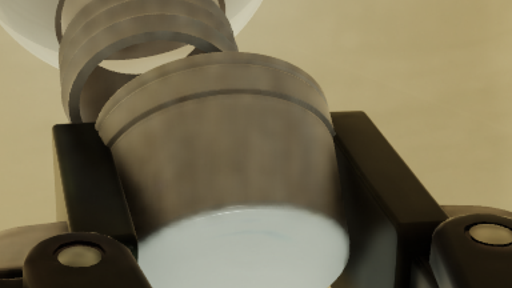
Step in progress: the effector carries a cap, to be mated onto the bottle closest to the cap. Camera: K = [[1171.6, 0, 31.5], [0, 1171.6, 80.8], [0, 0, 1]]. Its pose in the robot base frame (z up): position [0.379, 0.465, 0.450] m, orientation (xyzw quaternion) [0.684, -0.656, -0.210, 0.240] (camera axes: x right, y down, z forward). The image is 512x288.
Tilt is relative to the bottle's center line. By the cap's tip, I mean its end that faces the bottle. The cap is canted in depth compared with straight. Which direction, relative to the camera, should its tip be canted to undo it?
Away from the camera
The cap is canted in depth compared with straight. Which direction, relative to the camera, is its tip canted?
Toward the camera
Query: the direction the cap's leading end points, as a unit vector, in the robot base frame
[0.23, 0.04, -0.97]
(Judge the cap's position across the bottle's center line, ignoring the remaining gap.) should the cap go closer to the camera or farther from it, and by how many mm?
closer to the camera, 2.1 mm
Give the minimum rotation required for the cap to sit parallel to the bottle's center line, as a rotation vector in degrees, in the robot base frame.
[-2, 13, 0]
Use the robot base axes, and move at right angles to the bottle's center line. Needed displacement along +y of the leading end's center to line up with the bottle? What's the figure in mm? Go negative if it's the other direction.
7.1
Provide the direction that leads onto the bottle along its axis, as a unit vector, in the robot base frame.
[0.00, 0.00, -1.00]
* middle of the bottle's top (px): x=155, y=102
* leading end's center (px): x=209, y=126
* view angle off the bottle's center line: 39 degrees
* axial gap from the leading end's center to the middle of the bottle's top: 5.1 mm
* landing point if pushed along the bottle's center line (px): x=204, y=104
